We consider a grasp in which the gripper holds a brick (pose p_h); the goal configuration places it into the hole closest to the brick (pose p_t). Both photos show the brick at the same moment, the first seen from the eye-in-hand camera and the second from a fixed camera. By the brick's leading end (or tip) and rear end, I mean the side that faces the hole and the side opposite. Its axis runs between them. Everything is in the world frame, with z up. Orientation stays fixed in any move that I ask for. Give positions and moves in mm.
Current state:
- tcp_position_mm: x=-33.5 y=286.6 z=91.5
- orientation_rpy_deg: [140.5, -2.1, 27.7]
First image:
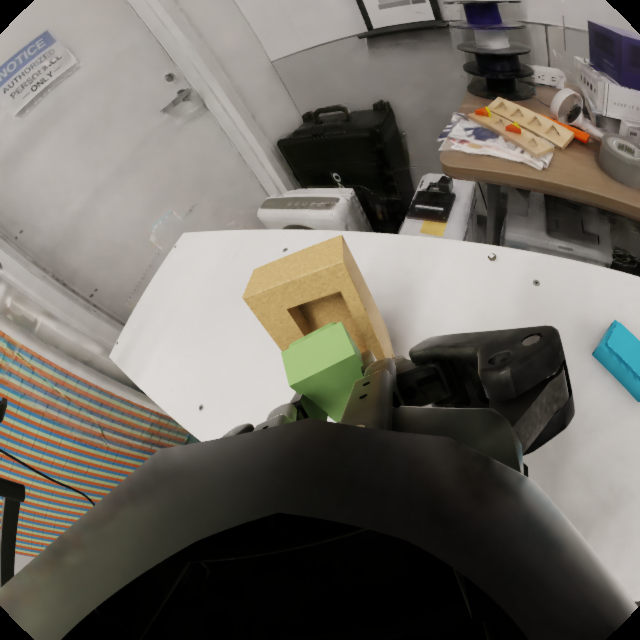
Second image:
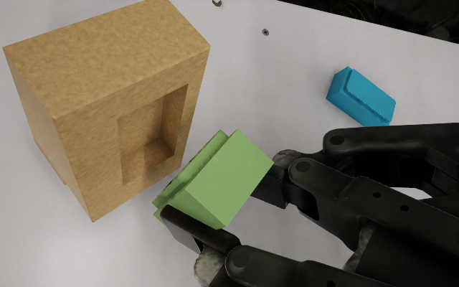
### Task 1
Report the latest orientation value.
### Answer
[140.5, -2.1, 27.7]

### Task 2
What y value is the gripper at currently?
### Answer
286.6
